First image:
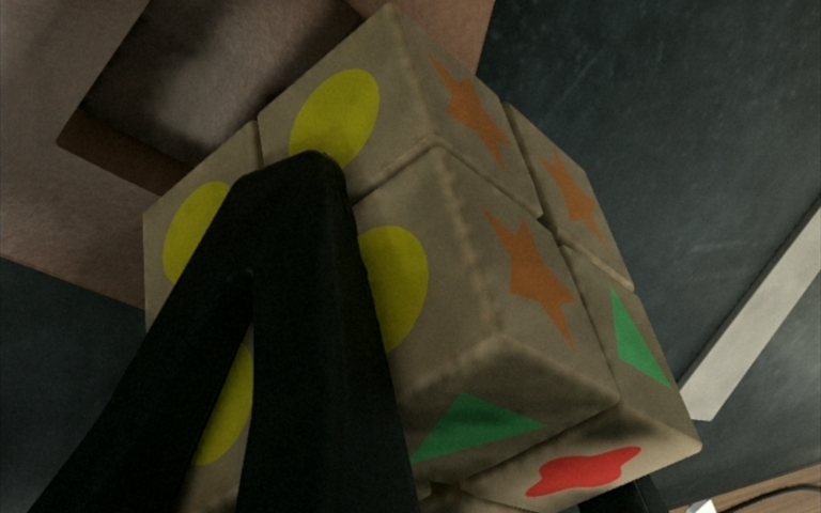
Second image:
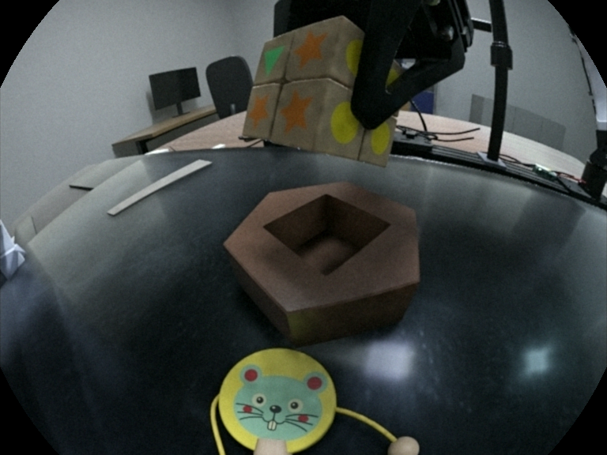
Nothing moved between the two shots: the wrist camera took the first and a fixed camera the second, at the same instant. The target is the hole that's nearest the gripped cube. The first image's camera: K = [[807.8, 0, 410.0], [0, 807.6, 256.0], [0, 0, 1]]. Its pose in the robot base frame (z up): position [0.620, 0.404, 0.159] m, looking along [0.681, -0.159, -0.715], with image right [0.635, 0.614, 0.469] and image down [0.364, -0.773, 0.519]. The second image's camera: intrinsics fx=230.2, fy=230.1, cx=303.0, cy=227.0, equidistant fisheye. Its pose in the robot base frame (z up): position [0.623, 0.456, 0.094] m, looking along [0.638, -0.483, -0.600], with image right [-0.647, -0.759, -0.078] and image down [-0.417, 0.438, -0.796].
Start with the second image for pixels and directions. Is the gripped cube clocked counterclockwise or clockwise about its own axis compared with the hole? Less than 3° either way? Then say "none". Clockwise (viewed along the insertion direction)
none
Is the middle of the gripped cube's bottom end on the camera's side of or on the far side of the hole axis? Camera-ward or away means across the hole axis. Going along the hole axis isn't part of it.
Camera's side
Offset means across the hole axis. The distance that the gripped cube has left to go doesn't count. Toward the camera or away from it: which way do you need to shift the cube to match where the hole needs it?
Away
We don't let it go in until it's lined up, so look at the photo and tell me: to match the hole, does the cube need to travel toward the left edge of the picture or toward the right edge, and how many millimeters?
Toward the right edge, 5 mm
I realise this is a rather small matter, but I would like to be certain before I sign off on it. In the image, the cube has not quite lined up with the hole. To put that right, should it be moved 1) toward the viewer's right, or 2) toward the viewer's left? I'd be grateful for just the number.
1
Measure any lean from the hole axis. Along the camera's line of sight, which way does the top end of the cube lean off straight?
Away from the camera
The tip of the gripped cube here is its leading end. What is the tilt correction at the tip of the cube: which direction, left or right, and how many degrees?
Right, 16.2°
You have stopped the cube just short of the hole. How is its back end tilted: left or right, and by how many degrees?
Right, 16.2°
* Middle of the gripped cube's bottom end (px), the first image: (374, 184)
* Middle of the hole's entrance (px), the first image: (253, 97)
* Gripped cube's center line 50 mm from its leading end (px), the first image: (445, 494)
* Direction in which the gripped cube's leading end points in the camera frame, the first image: [-0.20, -0.80, 0.57]
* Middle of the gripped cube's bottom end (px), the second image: (313, 151)
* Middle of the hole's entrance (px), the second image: (326, 225)
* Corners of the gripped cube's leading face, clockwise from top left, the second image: (240, 137), (311, 151), (314, 151), (385, 170)
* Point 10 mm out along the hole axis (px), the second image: (326, 210)
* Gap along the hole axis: 43 mm
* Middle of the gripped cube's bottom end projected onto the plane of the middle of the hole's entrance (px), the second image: (317, 227)
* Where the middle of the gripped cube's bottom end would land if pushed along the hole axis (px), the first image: (276, 82)
